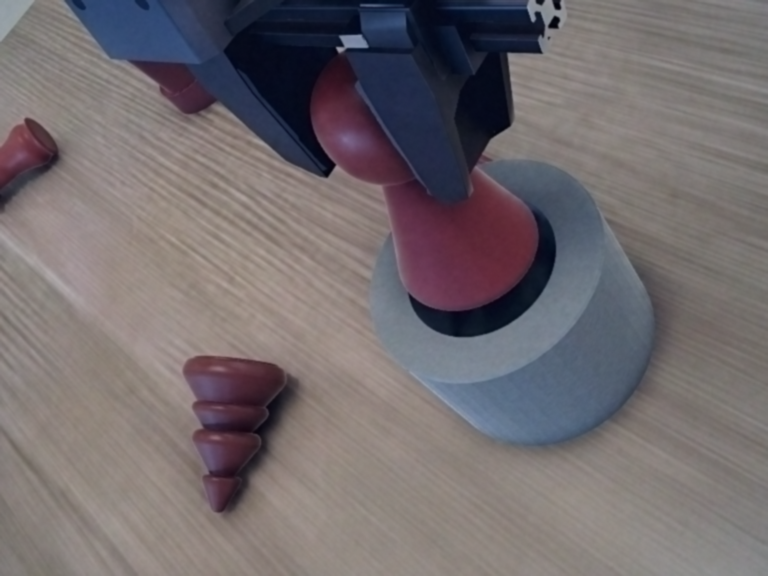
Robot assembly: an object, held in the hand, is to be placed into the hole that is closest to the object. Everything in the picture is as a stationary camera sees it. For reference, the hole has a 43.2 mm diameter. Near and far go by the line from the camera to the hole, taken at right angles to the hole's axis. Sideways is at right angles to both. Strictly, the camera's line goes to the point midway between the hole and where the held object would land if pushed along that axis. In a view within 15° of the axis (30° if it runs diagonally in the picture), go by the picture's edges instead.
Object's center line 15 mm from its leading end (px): x=450, y=218
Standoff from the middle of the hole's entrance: 3.2 mm
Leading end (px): x=469, y=253
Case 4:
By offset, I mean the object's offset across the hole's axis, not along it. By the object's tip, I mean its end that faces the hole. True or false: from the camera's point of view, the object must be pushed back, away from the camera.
False
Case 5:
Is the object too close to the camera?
No.
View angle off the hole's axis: 39.1°
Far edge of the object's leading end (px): x=436, y=214
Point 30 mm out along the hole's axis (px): x=428, y=204
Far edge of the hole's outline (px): x=440, y=219
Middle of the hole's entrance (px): x=478, y=264
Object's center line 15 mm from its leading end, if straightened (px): x=445, y=224
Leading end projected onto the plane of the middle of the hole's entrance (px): x=474, y=258
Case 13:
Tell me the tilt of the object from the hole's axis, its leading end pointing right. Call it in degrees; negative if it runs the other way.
-7.6
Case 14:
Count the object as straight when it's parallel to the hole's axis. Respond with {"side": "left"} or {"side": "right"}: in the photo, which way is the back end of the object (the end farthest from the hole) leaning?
{"side": "right"}
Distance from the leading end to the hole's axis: 2.4 mm
